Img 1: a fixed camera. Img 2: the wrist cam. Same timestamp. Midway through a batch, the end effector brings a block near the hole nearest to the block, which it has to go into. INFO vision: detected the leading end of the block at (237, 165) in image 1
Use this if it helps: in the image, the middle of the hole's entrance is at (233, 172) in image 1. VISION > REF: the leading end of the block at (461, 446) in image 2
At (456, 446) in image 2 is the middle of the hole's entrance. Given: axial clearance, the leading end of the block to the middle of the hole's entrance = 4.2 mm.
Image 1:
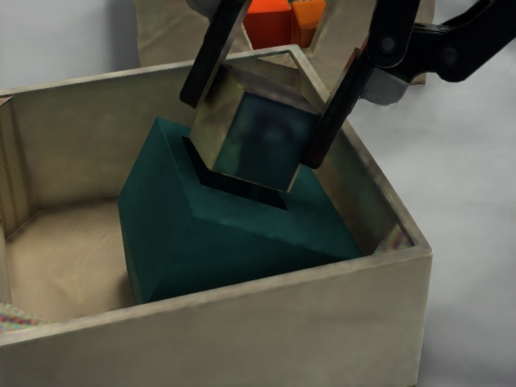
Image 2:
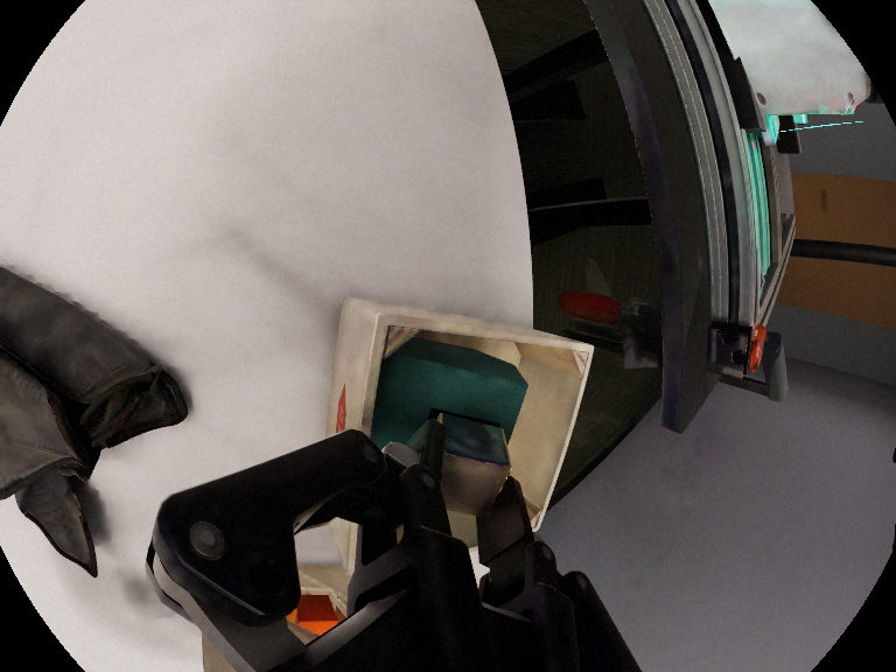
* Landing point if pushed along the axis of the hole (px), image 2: (461, 442)
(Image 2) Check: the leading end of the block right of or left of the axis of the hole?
Right
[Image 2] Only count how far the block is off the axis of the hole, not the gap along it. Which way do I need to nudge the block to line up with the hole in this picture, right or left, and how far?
Left, 2.3 mm
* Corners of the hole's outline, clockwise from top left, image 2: (431, 407), (500, 423), (480, 480), (415, 466)
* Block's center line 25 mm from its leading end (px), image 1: (267, 95)
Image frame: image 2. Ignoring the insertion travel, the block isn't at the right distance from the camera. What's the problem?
It's too close to the camera.
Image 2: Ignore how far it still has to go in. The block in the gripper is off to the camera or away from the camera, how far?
To the camera, 2.2 mm.
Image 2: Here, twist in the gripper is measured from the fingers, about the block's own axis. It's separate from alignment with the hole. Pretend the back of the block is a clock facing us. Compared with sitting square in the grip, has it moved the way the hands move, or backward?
It has moved backward, 25°.
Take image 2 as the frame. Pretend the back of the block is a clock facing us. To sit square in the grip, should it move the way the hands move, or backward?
It should move the way the hands move, 25°.
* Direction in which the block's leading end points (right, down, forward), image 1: [-0.39, 0.88, 0.29]
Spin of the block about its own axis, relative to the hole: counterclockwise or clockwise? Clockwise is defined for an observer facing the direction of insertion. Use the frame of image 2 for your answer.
Clockwise
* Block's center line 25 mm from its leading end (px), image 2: (463, 483)
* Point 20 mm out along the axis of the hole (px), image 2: (457, 469)
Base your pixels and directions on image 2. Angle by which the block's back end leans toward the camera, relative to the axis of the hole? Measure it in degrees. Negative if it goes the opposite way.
-7
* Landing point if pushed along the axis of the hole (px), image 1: (231, 175)
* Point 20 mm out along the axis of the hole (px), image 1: (260, 121)
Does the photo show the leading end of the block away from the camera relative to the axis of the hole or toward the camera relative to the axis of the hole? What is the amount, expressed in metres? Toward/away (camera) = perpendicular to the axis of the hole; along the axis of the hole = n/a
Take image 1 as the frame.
Toward, 0.0031 m
